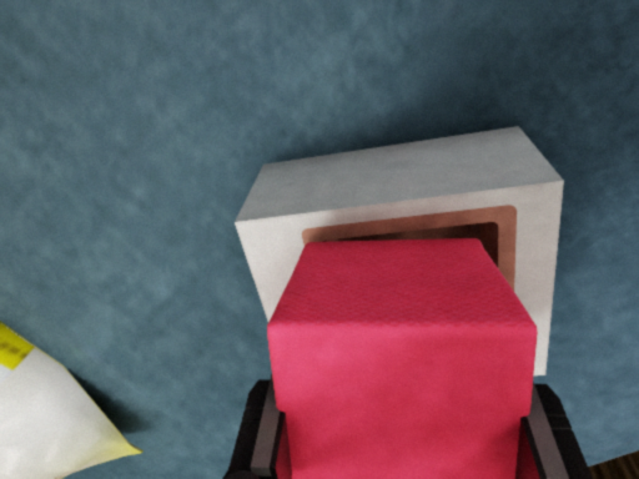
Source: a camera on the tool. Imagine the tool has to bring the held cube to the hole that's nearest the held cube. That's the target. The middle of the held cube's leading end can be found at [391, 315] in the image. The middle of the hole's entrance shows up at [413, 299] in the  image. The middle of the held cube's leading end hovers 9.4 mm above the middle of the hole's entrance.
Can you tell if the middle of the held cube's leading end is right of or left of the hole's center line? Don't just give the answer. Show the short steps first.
Leading end at [391, 315], hole at [413, 299]
Gap along the axis ≈ 9.4 mm
Pushed straight in, it lands at [390, 301]
Its miss has a component of 22.7 px left
Scale that way ≈ 2.28 px/mm
Offset = 22.7 / 2.28 = 10.0 mm
Final answer: left
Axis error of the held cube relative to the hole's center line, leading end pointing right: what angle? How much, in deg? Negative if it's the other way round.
-1
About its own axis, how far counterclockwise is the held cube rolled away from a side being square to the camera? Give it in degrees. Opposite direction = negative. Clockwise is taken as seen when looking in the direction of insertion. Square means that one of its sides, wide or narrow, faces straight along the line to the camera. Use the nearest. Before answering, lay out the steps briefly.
Across its leading end, its midline runs from [311, 315] to [475, 315]
Square to the camera, that would run from [311, 319] to [475, 311]
So it's rolled about 3° clockwise
Final answer: -3
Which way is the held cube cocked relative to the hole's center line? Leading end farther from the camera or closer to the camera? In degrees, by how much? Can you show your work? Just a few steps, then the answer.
If it were straight, the held cube would be seen about 42° from end-on
It's seen about 28° from end-on
Its back end leans 42 - 28 = 14° closer to the camera, so its leading end points farther from the camera
Final answer: farther, 14°
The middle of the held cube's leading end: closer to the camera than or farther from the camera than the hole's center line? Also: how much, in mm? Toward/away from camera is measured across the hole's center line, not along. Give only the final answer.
0.0 mm
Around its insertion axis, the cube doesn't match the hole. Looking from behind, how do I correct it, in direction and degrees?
Counter-clockwise by 6°
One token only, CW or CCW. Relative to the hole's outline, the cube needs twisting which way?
CCW
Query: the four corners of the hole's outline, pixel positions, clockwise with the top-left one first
[318, 241], [499, 220], [497, 352], [346, 361]
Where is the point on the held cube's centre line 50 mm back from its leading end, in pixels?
[396, 389]
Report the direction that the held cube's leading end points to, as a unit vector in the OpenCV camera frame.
[0.12, -0.32, 0.94]
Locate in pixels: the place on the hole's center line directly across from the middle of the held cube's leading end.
[415, 314]
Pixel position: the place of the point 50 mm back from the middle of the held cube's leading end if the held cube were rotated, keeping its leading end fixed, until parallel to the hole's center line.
[396, 416]
